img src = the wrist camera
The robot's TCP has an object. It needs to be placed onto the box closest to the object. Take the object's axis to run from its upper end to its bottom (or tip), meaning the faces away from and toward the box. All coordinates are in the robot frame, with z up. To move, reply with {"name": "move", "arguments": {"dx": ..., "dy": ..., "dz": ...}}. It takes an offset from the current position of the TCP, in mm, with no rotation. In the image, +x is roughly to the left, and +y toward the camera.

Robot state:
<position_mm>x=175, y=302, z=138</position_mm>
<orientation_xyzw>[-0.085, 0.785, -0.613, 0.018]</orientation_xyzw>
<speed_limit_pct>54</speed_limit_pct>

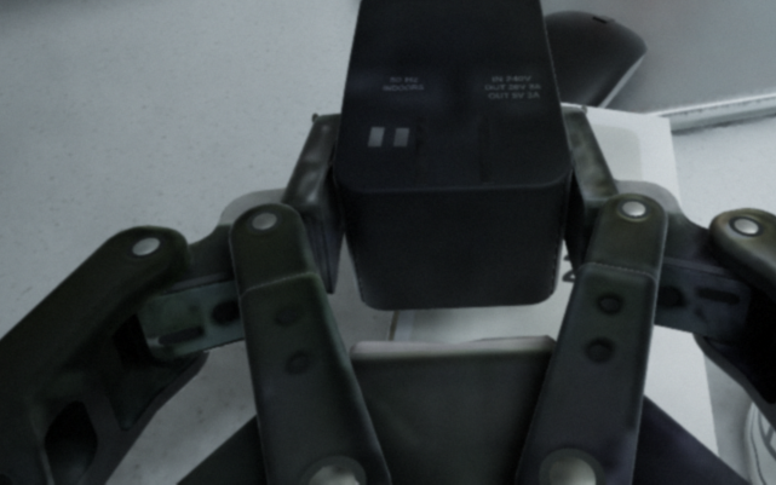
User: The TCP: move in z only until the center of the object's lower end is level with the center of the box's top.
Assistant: {"name": "move", "arguments": {"dx": 0, "dy": 0, "dz": -29}}
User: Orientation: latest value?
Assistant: [-0.085, 0.785, -0.613, 0.018]
